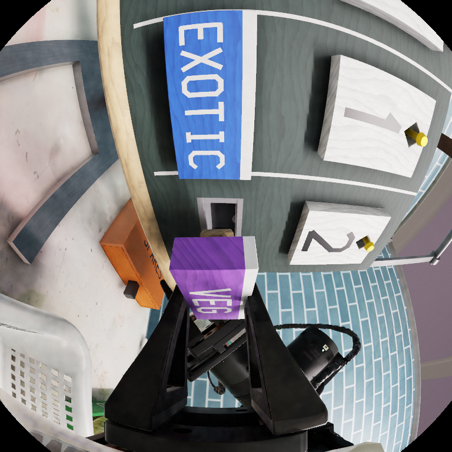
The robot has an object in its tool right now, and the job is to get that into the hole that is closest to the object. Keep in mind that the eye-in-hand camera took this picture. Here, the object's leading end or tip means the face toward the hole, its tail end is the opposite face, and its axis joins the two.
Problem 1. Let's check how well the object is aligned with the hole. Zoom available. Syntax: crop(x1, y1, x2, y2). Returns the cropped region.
crop(140, 160, 330, 350)
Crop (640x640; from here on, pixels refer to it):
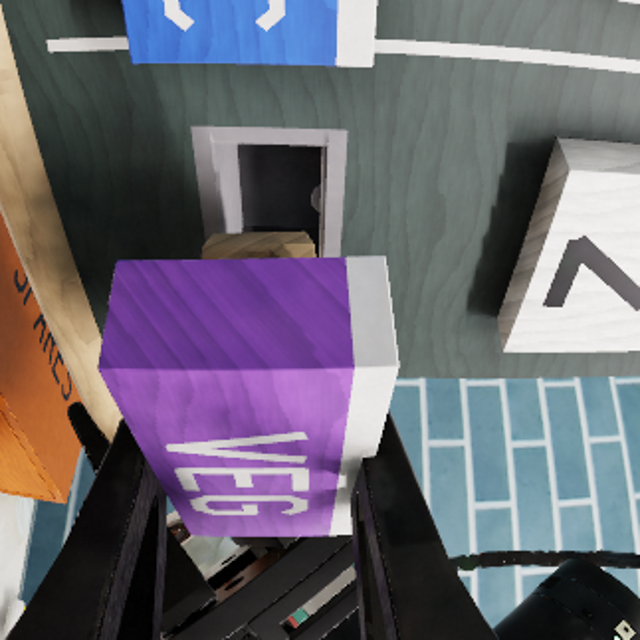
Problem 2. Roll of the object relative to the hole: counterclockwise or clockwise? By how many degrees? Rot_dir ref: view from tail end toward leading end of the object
0.4° counterclockwise
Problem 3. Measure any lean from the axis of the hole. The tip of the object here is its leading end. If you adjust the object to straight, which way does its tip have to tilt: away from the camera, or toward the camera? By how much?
Away from the camera, 4.8 degrees
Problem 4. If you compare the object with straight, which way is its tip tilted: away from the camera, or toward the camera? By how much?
Toward the camera, 4.8 degrees
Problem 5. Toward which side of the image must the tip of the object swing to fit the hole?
Right
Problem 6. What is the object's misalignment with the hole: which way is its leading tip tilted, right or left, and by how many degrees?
Left, 4.8 degrees
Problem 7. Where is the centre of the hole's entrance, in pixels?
[272, 229]
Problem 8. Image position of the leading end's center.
[264, 296]
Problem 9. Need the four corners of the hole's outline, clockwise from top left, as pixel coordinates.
[213, 143], [325, 147], [319, 298], [229, 294]
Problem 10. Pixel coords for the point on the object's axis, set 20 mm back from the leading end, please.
[263, 392]
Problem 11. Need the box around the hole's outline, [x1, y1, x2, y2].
[213, 143, 325, 298]
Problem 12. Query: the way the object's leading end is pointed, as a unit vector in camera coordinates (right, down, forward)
[-0.01, -0.75, 0.66]
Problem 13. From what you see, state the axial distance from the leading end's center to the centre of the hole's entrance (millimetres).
16.2
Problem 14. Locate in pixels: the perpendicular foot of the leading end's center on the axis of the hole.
[264, 289]
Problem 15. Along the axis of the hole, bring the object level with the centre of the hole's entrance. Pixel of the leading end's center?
[271, 235]
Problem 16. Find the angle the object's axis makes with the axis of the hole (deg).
6.8
